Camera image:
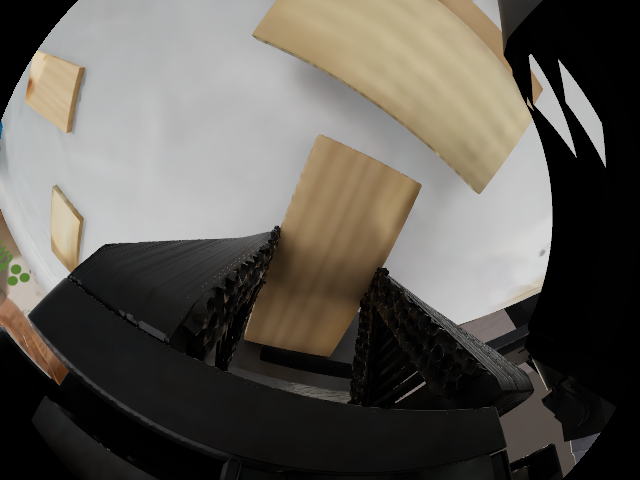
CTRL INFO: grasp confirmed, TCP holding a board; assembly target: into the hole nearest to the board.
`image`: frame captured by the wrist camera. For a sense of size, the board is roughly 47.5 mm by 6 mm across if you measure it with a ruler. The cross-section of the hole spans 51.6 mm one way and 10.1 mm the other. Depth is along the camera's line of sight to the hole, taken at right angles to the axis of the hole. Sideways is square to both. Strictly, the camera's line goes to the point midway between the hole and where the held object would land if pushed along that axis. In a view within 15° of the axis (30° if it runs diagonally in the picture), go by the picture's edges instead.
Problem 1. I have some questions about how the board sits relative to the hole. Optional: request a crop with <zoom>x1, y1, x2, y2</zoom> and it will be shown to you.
<zoom>160, 180, 460, 480</zoom>
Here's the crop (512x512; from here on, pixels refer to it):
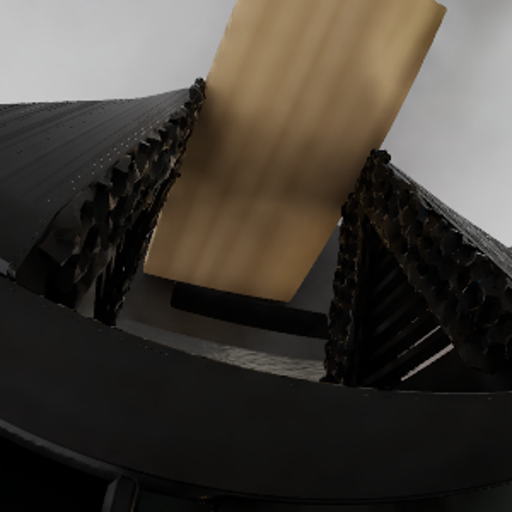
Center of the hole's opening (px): (254, 313)
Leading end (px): (218, 284)
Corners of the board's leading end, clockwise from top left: (144, 259), (286, 289), (290, 303), (142, 273)
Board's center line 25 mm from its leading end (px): (247, 224)
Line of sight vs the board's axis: 47.0°
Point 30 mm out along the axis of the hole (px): (295, 263)
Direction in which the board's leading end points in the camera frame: [-0.38, 0.88, 0.28]
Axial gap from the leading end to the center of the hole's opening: 1.6 mm
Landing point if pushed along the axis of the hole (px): (217, 286)
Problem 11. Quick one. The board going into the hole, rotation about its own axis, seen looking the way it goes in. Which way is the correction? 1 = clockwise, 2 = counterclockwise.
1
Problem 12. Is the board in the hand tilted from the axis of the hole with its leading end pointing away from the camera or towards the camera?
Towards
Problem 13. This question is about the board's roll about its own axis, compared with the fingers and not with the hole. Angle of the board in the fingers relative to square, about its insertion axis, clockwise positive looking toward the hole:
-9.2°
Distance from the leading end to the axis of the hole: 14.1 mm
